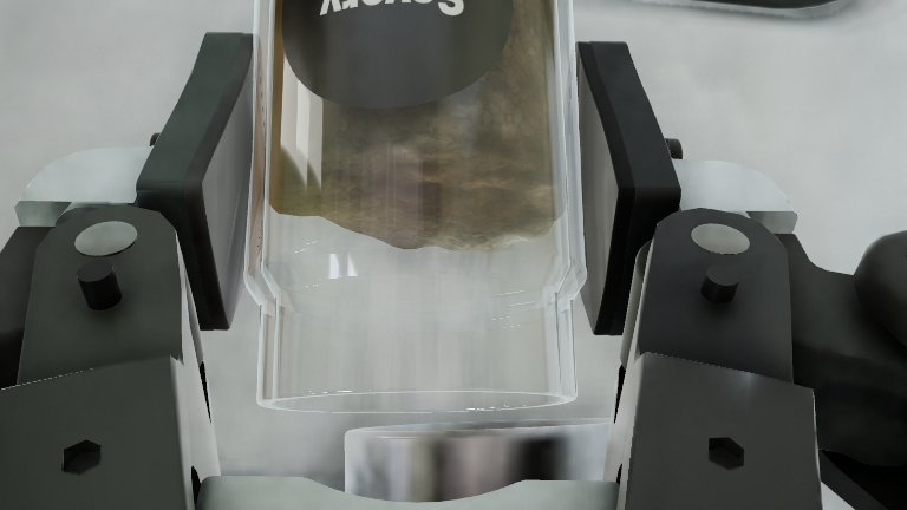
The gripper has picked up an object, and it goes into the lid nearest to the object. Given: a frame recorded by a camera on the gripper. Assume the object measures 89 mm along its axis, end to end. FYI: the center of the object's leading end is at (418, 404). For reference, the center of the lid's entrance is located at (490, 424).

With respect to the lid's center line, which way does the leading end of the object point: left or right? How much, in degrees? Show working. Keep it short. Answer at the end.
Leading end at (418, 404)
50 mm back along its center line: (415, 36)
If it were straight, that would be at (407, 24)
The difference has a component of 6.2 px right
At about 7.37 px/mm, that's 6.2 / 7.37 = 0.8 mm
Its tail end leans asin(0.8 / 50) = 1° that way, so its leading end points left
Final answer: left, 1°
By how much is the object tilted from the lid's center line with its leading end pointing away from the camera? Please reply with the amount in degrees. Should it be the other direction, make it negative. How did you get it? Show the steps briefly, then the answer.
If it were straight, the object would be seen about 90° from end-on
It's seen about 94° from end-on
Its tail end leans 94 - 90 = 4° away from the camera, so its leading end points toward the camera
Final answer: -4
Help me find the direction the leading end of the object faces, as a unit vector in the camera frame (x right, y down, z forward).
[0.02, 0.97, -0.24]
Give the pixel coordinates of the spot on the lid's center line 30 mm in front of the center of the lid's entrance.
(482, 233)
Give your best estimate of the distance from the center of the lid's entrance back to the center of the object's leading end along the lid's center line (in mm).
3.5 mm
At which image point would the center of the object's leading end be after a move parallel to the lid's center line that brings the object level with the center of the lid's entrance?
(419, 433)
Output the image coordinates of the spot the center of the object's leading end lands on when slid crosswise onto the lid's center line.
(489, 401)
